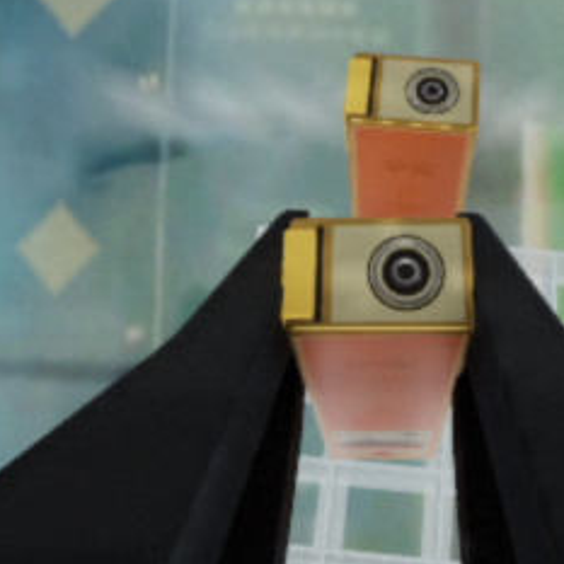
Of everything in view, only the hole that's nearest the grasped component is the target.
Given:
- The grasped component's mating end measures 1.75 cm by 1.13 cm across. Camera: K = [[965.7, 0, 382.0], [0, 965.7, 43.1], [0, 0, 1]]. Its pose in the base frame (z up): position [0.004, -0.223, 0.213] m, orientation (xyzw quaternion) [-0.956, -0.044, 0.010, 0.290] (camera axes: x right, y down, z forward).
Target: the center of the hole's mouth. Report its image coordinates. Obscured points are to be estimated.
[391, 424]
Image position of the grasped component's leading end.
[382, 423]
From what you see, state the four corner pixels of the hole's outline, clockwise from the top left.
[343, 381], [445, 391], [441, 469], [335, 458]
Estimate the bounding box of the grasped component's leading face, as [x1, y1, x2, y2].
[328, 387, 436, 460]
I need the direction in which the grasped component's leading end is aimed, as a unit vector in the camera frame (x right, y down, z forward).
[0.00, 0.51, 0.86]
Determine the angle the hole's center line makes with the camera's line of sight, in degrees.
12 degrees
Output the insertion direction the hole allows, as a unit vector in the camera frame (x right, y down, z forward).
[-0.01, 0.56, 0.83]
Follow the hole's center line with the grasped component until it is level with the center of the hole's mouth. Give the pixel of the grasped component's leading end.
[381, 439]
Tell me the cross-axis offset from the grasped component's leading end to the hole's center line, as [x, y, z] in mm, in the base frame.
[1.4, 2.6, 0.0]
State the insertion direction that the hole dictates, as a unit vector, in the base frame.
[0.00, 0.00, -1.00]
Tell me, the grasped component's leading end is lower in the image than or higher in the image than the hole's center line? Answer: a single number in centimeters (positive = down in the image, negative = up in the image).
+0.25
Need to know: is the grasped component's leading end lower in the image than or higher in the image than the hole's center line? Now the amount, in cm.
lower, 0.25 cm
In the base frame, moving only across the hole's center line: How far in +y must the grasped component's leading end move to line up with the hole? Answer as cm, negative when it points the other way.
+0.26
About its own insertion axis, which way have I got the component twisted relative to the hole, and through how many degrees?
Counterclockwise, through 6 degrees.
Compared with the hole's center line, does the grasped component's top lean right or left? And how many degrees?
0 degrees
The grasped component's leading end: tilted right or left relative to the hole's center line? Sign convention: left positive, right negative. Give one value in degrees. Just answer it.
0
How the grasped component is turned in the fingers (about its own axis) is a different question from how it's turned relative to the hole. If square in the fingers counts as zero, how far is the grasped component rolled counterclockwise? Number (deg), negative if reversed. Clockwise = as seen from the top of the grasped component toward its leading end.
+2
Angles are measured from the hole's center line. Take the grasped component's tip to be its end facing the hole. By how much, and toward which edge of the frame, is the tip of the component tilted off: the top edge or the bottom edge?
3° toward the top edge
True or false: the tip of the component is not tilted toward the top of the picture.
False
